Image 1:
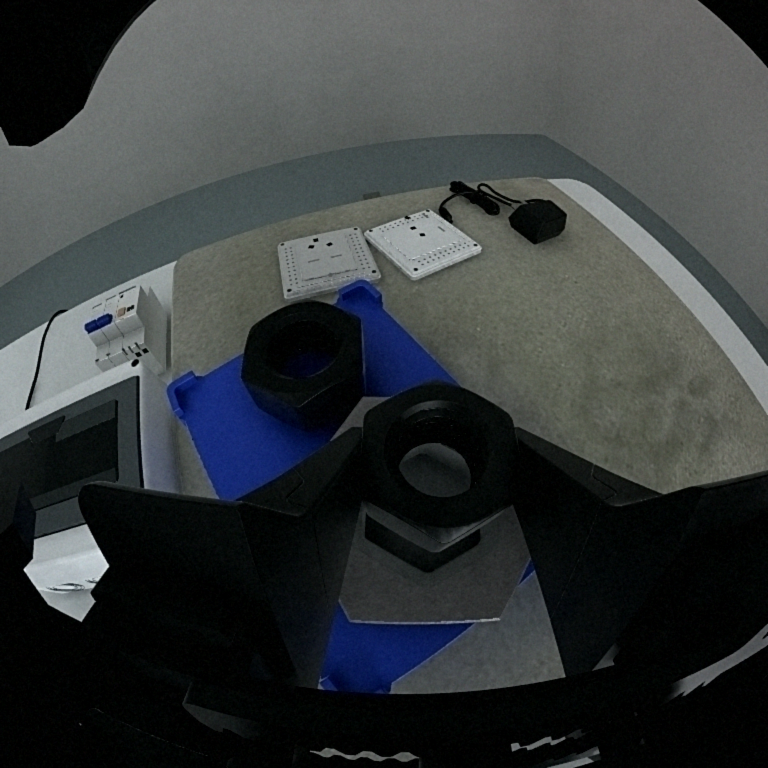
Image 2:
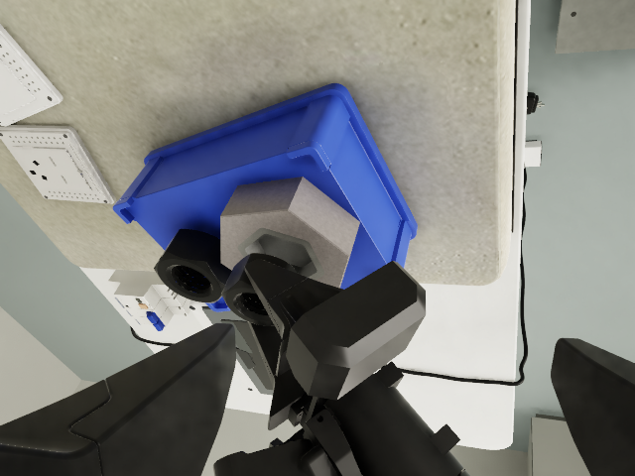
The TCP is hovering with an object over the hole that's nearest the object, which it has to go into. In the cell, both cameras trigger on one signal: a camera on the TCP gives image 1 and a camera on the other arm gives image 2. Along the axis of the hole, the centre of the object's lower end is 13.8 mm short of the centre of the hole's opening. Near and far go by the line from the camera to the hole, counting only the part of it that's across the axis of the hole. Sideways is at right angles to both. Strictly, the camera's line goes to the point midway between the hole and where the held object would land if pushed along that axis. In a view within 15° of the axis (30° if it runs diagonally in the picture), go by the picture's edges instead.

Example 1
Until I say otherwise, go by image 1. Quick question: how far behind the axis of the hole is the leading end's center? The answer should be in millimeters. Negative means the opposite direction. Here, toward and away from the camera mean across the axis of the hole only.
3.4
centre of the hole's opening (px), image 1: (426, 501)
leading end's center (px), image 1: (432, 481)
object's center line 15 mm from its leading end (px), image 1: (437, 465)
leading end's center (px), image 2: (269, 274)
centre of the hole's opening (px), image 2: (280, 260)
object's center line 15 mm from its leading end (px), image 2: (262, 292)
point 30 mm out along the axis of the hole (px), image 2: (266, 295)
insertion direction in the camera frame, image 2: [0.26, -0.72, 0.65]
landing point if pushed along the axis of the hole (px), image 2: (276, 258)
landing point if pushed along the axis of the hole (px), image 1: (428, 492)
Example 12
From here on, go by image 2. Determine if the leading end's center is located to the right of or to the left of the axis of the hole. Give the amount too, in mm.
left, 3.4 mm
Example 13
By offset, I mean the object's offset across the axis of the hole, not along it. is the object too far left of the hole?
yes
